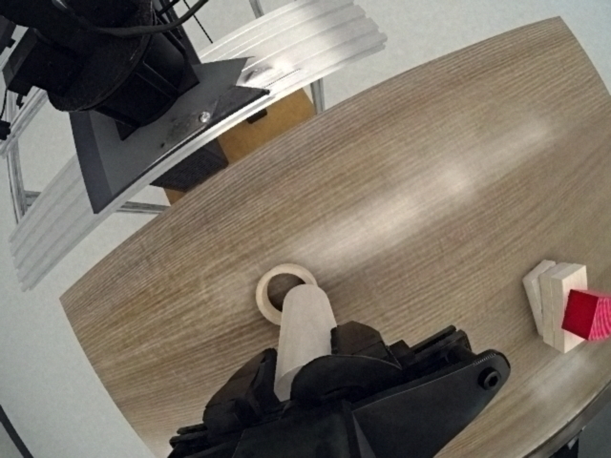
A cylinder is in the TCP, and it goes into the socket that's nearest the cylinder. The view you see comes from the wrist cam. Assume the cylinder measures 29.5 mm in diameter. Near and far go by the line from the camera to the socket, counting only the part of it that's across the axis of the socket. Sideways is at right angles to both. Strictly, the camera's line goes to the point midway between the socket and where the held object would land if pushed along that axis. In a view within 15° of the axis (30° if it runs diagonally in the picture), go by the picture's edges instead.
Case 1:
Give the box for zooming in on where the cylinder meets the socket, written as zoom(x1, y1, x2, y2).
zoom(190, 250, 340, 400)
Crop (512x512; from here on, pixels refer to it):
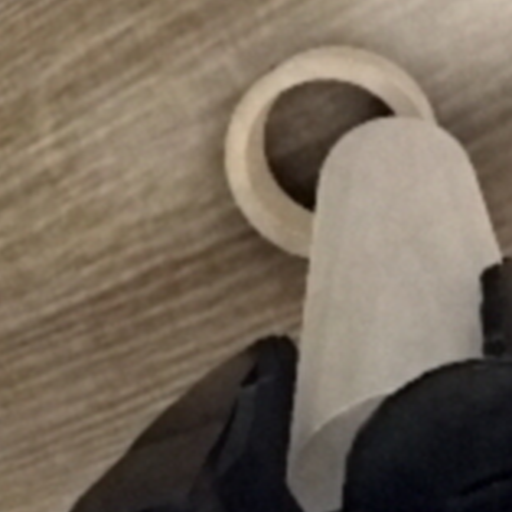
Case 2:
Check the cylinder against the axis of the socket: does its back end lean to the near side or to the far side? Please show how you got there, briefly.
Leading end at [397, 189]
50 mm back along its center line: [409, 315]
If it were straight, that would be at [364, 286]
The difference has a component of 9.1 px to the far side
At about 6.49 px/mm, that's 9.1 / 6.49 = 1.4 mm
Its back end leans asin(1.4 / 50) = 2° that way, so its leading end points to the near side
=> Far side
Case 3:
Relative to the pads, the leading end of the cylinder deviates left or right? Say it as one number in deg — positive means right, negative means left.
0
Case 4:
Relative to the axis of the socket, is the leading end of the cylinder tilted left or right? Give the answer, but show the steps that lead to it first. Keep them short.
Leading end at [397, 189]
50 mm back along its center line: [409, 315]
If it were straight, that would be at [364, 286]
The difference has a component of 53.6 px right
At about 7.12 px/mm, that's 53.6 / 7.12 = 7.5 mm
Its back end leans asin(7.5 / 50) = 9° that way, so its leading end points left
=> Left
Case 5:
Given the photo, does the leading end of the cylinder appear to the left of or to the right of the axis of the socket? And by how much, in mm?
14.0 mm right
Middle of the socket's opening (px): [327, 162]
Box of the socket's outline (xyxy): [246, 79, 412, 242]
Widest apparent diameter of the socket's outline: 169 px
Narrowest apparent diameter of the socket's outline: 159 px
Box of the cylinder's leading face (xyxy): [318, 115, 474, 259]
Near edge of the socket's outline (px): [363, 87]
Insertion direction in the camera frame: [0.09, -0.01, 1.00]
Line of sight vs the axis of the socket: 17°
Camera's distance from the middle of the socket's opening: 19.0 cm
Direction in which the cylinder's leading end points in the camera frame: [-0.03, -0.10, 0.99]
